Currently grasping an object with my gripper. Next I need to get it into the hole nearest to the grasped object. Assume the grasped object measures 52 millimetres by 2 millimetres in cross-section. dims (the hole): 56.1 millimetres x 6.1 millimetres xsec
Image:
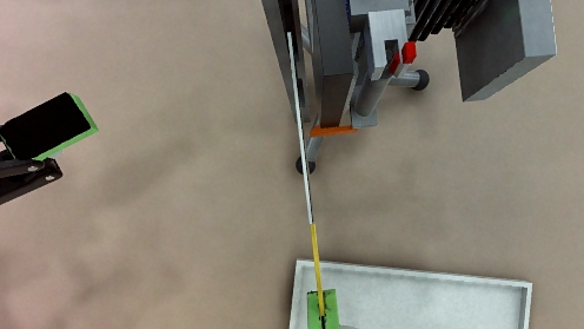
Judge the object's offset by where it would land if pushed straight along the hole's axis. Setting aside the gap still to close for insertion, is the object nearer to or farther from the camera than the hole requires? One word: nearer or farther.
farther
